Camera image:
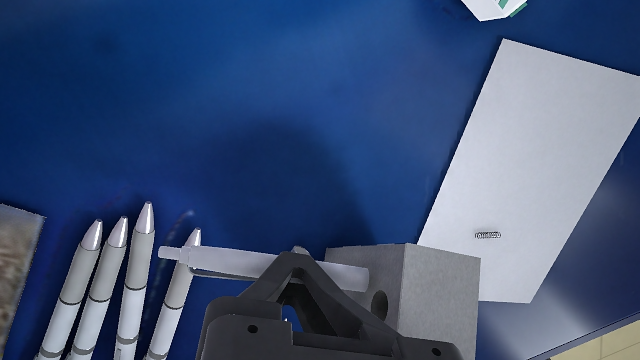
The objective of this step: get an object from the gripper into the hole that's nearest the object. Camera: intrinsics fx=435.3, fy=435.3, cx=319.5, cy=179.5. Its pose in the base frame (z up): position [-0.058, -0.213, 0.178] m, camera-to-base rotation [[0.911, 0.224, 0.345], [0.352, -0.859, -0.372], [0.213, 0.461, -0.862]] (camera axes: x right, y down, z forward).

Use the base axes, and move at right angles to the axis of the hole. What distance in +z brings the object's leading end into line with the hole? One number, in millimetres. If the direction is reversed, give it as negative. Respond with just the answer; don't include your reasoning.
16.8
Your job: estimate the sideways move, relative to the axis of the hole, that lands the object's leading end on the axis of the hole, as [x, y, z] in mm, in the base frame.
[0.0, -1.3, 16.8]
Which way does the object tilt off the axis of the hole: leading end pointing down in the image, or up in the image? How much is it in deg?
Up, 1.4 deg
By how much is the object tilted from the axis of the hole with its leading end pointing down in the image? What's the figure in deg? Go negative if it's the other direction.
-1.4
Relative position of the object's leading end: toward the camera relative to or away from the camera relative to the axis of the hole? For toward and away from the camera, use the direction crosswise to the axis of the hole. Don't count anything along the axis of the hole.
Away
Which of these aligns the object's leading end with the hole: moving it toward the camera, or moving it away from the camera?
Toward
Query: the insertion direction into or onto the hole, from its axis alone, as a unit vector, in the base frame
[1.00, 0.00, 0.00]
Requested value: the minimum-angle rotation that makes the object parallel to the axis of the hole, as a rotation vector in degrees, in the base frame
[0, 7, -7]
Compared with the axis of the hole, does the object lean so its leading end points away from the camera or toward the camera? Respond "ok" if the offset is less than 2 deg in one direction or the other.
Toward
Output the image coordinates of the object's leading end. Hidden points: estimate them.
[365, 280]
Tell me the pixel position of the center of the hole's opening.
[379, 307]
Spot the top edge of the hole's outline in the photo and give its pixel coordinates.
[381, 290]
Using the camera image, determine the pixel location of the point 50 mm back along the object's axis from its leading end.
[262, 266]
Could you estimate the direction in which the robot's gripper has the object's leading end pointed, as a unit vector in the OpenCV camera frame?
[0.97, 0.17, 0.19]
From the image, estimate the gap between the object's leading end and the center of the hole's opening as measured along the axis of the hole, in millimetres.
1.9 mm
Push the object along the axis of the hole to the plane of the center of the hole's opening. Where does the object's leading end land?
[368, 280]
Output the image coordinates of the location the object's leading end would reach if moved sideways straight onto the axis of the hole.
[375, 306]
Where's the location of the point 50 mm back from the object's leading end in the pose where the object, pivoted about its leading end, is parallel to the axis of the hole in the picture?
[266, 263]
